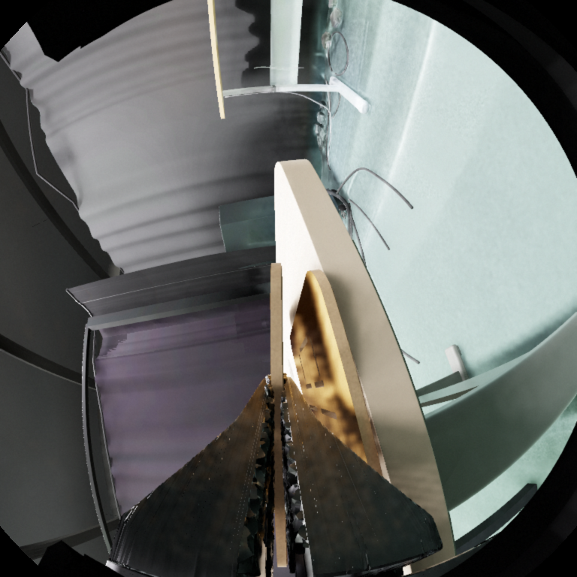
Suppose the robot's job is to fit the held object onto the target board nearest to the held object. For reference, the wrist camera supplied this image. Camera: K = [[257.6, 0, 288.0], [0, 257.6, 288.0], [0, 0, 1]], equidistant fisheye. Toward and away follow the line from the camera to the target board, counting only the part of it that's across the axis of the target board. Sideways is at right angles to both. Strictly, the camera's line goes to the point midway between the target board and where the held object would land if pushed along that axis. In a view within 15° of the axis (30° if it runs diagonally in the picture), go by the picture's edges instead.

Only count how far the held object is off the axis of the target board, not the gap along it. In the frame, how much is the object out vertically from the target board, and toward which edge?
20 mm, toward the top edge

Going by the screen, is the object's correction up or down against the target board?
The correction is down on the screen.

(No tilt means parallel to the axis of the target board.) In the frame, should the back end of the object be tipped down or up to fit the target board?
down
